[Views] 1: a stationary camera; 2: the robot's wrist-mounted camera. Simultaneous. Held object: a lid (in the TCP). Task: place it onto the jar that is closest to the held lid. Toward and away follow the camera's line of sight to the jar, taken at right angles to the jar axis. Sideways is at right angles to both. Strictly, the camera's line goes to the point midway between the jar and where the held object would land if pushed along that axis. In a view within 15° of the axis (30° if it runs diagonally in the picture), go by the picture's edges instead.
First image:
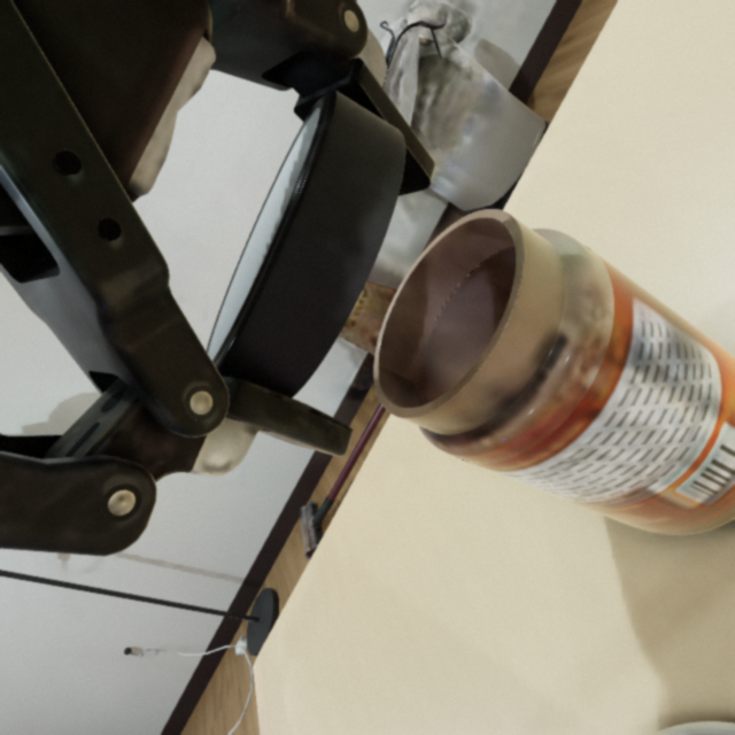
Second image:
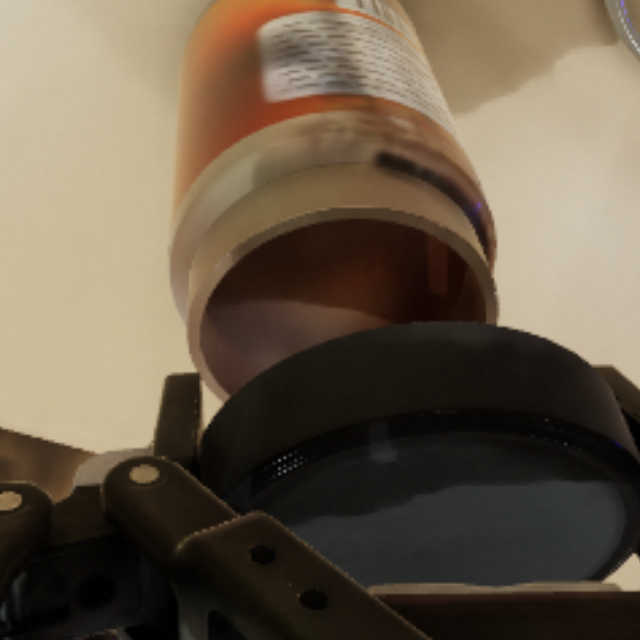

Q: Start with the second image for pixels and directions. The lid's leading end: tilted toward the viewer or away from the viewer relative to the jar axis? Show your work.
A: If it were straight, the lid would be seen about 53° from end-on
It's seen about 56° from end-on
Its tail end leans 56 - 53 = 3° away from the viewer, so its leading end points toward the viewer
Answer: Toward
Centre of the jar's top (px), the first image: (436, 311)
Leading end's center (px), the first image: (323, 270)
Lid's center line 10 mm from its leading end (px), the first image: (288, 253)
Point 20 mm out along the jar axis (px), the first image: (380, 281)
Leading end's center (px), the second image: (401, 466)
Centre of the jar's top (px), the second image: (341, 336)
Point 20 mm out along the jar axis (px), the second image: (353, 405)
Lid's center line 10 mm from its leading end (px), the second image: (411, 514)
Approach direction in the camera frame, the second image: [-0.01, -0.69, 0.73]
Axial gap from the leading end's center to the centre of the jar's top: 37.0 mm
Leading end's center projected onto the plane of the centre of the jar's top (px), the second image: (372, 326)
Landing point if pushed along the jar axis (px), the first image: (435, 329)
